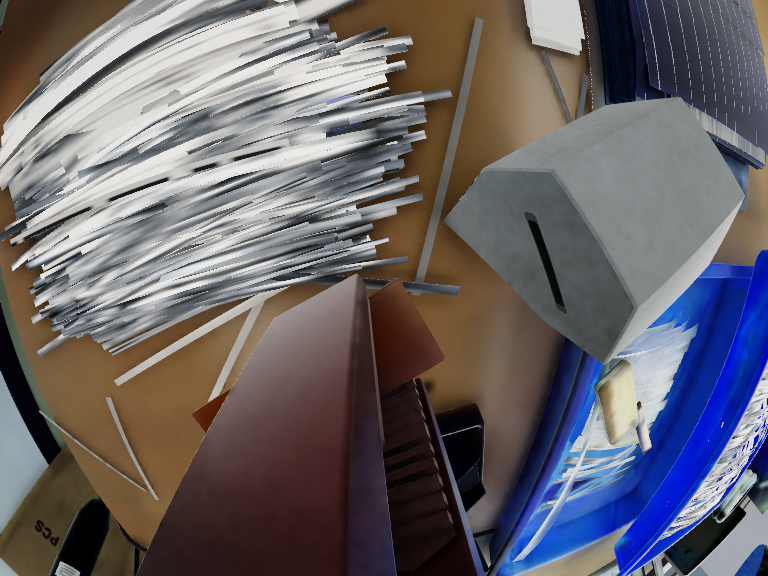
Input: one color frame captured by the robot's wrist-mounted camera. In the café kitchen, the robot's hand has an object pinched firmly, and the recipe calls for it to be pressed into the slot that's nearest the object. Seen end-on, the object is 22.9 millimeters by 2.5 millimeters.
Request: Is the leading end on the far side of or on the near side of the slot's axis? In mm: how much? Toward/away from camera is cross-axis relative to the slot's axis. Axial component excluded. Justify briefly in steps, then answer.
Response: Leading end at (423, 318), slot at (547, 265)
Gap along the axis ≈ 32.2 mm
Pushed straight in, it lands at (534, 249)
Its miss has a component of 2.5 px to the far side
Scale that way ≈ 1.64 px/mm
Offset = 2.5 / 1.64 = 1.5 mm
Answer: 1.5 mm to the far side

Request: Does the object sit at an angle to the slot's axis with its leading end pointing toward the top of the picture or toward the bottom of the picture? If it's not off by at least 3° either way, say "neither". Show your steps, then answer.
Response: Leading end at (423, 318)
10 mm back along its center line: (386, 341)
If it were straight, that would be at (386, 341)
The difference has a component of 0.4 px toward the bottom of the picture
At about 4.32 px/mm, that's 0.4 / 4.32 = 0.1 mm
Its rear end leans asin(0.1 / 10) = 1° that way, so its leading end points toward the top of the picture
Answer: neither

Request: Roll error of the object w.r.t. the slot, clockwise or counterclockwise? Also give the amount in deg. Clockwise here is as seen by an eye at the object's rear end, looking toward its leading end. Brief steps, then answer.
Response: Across its leading end, its midline runs from (398, 276) to (446, 357)
Matched to the slot, that would run from (399, 278) to (443, 354)
So it's rolled about 10° counterclockwise
Answer: 10° counterclockwise

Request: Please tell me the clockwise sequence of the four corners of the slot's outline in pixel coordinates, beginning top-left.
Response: (527, 219), (536, 222), (564, 308), (555, 302)

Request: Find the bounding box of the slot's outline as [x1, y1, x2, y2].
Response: [527, 219, 564, 308]

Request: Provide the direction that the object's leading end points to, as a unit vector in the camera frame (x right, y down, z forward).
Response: [0.85, -0.52, -0.01]

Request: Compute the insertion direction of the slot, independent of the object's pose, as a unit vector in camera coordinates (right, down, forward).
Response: [0.86, -0.51, -0.02]
